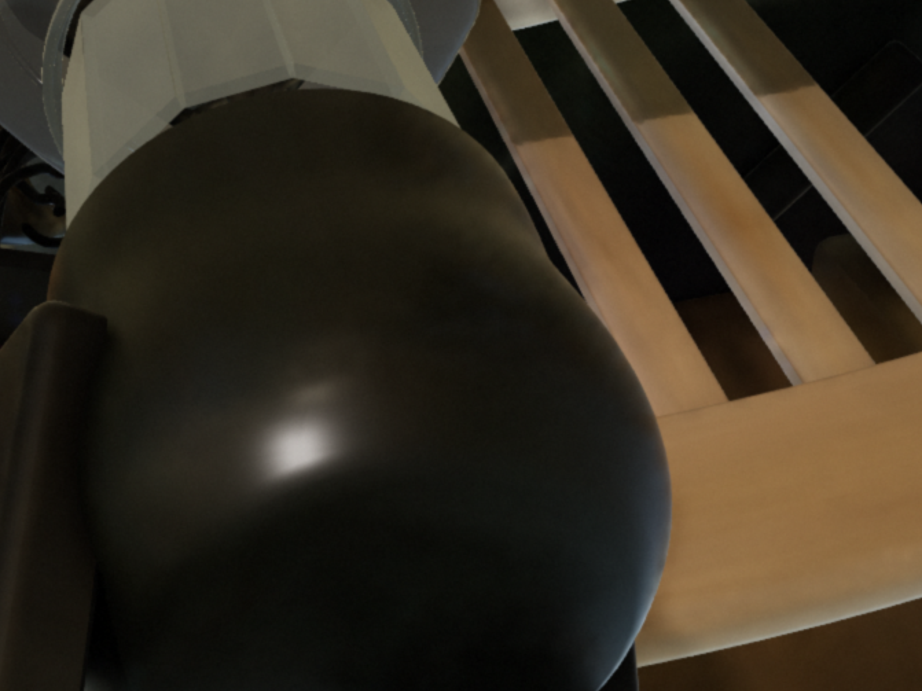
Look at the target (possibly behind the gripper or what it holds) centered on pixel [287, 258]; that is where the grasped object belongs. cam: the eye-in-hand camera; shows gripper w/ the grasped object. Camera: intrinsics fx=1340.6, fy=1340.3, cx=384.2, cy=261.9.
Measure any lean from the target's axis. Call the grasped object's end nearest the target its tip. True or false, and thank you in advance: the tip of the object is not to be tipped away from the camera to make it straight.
False
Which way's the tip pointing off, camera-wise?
Toward the camera.
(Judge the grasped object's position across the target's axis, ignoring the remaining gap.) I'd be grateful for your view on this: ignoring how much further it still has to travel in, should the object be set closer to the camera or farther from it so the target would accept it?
closer
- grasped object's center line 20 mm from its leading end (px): (339, 451)
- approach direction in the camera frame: [-0.21, -0.55, 0.81]
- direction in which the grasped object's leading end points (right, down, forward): [-0.22, -0.59, 0.78]
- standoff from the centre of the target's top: 3.5 mm
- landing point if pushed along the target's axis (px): (292, 283)
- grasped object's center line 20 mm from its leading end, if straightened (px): (337, 442)
